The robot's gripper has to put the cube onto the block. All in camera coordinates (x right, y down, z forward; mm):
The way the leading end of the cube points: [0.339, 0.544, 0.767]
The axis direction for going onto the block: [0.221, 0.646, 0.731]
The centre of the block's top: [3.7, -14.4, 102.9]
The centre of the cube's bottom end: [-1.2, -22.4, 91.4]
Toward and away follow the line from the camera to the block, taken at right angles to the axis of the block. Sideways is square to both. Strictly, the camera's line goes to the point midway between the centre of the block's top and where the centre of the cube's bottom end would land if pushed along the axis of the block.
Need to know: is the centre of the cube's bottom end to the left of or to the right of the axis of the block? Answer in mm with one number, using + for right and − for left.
-1.9

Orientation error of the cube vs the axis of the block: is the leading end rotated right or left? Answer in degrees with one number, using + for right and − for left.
+8

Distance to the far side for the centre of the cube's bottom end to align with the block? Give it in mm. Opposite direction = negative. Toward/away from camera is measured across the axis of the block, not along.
+1.3

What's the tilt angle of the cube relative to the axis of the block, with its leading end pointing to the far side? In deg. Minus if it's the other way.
+5
